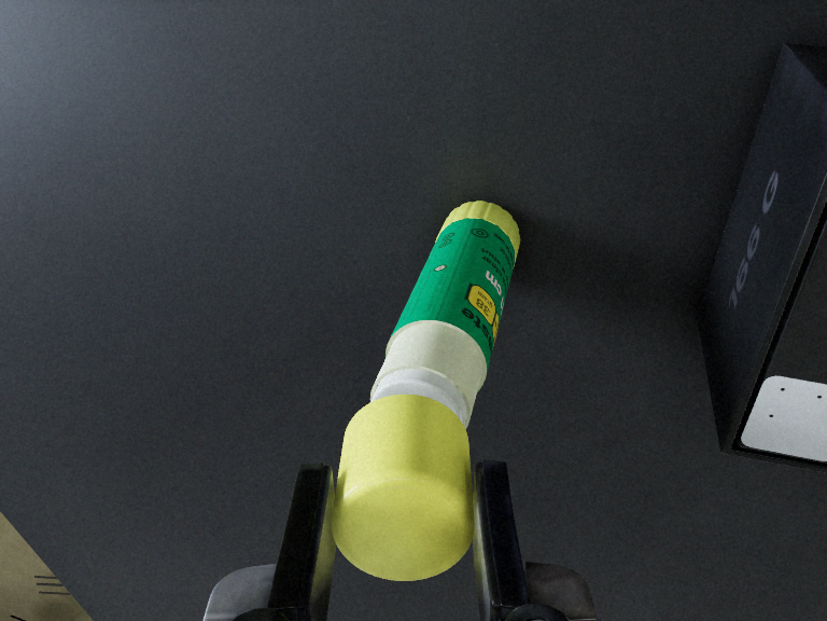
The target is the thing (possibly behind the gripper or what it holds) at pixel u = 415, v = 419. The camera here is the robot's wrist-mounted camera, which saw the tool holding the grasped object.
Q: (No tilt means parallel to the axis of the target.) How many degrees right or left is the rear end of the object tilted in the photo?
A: 11° right.
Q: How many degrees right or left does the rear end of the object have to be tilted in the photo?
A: 11° left.
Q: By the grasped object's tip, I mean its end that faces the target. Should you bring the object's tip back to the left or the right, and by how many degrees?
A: The right, 11°
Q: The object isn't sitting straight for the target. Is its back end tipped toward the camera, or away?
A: Toward
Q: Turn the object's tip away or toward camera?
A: toward
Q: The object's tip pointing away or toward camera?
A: away
